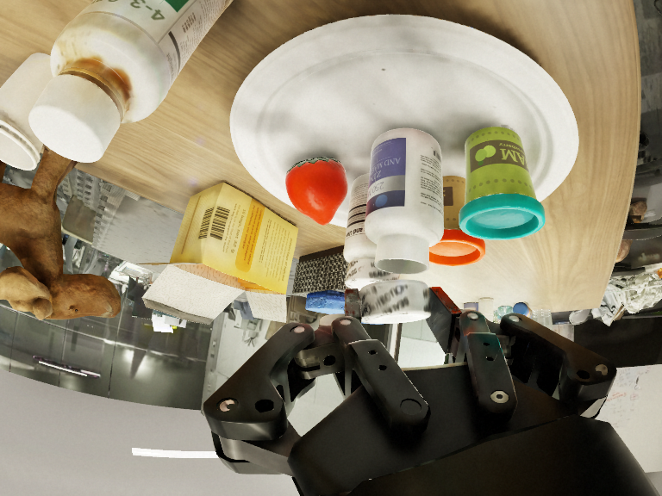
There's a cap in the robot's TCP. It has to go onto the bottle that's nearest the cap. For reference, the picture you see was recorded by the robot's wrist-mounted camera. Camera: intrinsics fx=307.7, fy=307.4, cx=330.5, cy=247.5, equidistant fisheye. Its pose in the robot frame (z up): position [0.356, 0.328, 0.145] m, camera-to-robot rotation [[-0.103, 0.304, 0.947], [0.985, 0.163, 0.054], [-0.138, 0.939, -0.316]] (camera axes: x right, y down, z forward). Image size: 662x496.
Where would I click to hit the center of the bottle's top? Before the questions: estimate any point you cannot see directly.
(401, 267)

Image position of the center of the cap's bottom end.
(393, 287)

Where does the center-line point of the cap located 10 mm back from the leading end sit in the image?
(394, 305)

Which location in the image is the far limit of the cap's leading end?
(393, 294)

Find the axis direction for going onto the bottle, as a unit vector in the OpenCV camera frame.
[0.14, -0.94, 0.32]

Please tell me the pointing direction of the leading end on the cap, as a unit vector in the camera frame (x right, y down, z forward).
[-0.01, -0.93, 0.35]

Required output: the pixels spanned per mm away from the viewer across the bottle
0.5

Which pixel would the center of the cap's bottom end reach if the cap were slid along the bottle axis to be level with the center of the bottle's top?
(395, 267)

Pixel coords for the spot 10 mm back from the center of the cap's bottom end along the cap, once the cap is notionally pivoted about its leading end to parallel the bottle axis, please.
(392, 305)

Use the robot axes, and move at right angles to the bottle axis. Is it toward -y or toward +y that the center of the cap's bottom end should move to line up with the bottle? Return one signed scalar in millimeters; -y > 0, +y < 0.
-2.8

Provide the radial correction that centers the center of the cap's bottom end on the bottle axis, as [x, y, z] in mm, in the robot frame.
[-2.8, 2.8, 0.0]

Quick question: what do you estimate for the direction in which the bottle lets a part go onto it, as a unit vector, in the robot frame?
[0.00, 0.00, -1.00]

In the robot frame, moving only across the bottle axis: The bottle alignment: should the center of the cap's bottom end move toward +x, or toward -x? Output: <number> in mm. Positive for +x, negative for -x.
-2.8

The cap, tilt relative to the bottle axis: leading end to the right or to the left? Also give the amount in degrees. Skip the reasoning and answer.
Left, 9°

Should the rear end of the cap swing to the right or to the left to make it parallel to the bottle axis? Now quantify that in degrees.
Left, 9°
